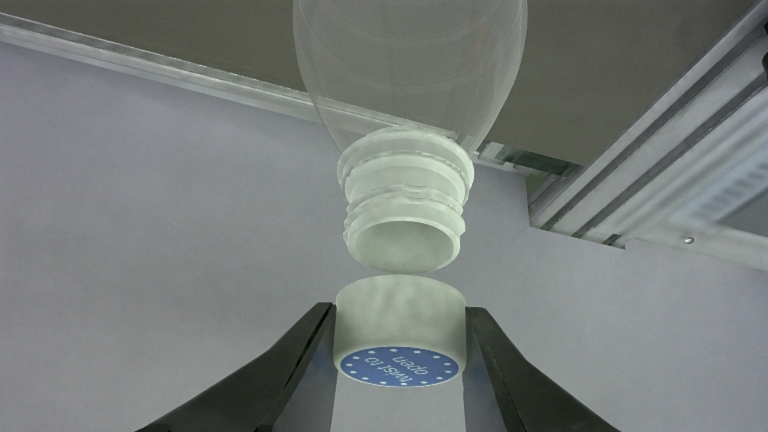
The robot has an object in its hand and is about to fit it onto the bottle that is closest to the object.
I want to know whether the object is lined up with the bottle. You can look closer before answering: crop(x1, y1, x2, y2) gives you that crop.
crop(270, 160, 500, 390)
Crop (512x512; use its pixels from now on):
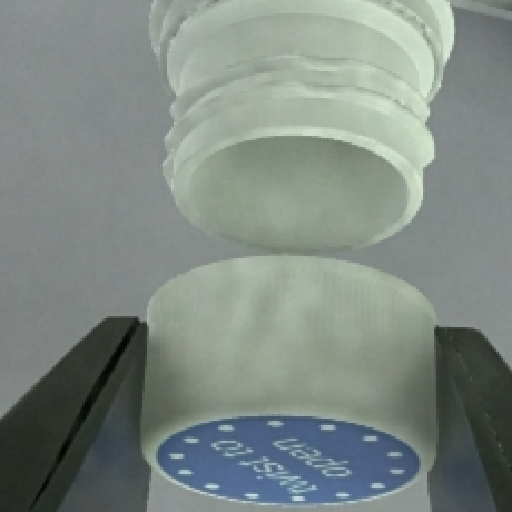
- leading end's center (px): (291,320)
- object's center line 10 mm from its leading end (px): (288,411)
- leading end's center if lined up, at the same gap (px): (295,253)
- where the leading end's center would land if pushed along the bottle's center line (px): (292,268)
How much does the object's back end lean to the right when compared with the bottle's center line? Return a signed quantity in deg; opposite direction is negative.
0
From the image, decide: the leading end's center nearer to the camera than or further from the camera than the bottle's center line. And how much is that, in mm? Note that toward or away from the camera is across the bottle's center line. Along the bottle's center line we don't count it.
15.0 mm further
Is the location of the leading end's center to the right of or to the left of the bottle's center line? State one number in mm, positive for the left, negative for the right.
+0.2
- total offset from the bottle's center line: 15.0 mm
